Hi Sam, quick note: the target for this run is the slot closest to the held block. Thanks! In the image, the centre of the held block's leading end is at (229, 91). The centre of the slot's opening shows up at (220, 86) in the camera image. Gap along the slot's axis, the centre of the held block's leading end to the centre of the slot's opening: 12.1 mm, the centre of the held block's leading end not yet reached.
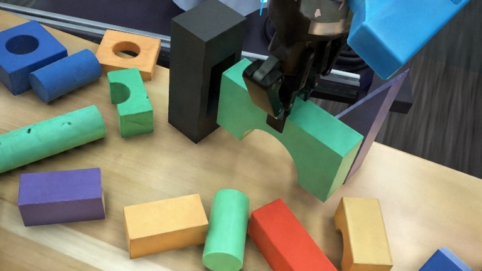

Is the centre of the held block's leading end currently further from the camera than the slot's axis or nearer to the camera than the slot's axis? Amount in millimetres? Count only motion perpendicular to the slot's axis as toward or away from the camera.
Can't tell exactly from this view: somewhere between 2.0 mm nearer and 9.0 mm further. A closer look or another angle would help.

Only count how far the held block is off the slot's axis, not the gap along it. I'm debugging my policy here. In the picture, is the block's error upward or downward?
Upward

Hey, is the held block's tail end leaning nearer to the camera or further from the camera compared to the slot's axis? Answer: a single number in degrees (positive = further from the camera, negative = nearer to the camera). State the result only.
0

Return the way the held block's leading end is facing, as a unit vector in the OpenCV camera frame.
[-0.74, -0.55, 0.38]

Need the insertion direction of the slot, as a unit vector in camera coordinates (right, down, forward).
[-0.75, -0.55, 0.37]

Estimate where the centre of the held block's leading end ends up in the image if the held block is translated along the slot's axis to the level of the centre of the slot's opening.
(221, 85)

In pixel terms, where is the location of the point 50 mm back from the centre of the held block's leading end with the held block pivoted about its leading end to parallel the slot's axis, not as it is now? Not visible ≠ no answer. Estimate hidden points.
(265, 115)
